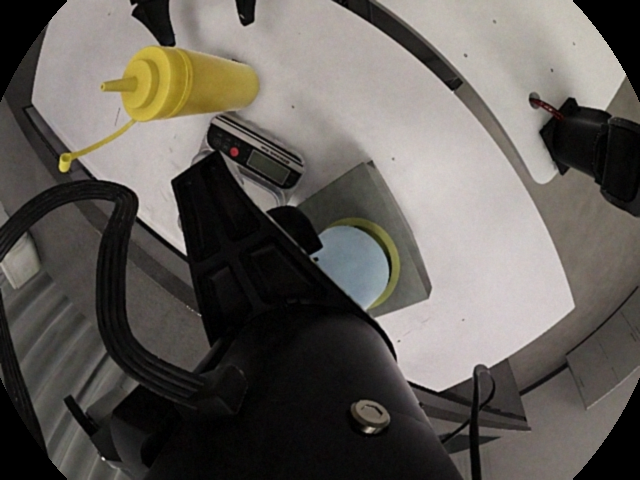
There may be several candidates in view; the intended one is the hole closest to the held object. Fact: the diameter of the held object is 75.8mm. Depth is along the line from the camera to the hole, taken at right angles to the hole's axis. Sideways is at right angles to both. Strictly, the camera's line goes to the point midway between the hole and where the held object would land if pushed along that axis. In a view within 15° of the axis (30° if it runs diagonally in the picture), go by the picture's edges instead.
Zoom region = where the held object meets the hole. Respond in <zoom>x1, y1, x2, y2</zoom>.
<zoom>260, 190, 430, 360</zoom>
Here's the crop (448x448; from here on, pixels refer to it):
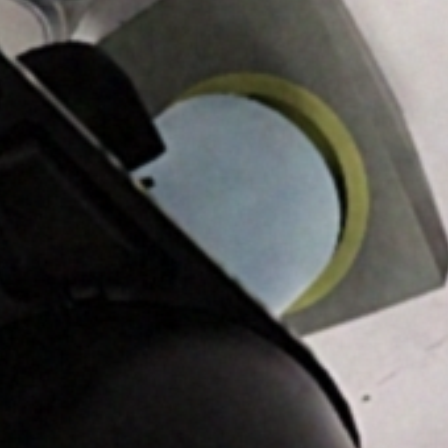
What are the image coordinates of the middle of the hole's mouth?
(243, 198)
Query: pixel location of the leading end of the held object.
(230, 203)
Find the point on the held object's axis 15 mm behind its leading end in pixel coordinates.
(209, 223)
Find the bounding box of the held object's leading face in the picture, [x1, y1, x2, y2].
[136, 94, 339, 299]
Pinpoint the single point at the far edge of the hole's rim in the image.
(161, 234)
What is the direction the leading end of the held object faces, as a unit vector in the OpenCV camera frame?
[0.54, -0.32, 0.78]
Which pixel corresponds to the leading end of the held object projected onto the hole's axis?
(222, 208)
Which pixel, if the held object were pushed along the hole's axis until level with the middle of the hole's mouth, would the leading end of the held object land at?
(251, 194)
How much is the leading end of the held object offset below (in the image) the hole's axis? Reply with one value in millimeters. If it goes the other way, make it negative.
0
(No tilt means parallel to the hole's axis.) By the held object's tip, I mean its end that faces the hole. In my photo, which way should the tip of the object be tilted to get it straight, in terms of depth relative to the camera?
Away from the camera
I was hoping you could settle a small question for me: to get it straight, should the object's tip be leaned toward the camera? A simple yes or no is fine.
No
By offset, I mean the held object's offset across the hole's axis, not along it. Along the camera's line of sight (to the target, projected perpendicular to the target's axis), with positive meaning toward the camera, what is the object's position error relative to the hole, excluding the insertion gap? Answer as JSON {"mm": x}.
{"mm": 4}
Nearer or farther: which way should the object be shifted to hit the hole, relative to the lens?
Farther
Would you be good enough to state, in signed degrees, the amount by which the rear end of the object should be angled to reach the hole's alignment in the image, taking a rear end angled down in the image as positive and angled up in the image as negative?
-11°
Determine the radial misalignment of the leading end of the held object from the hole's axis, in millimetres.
4
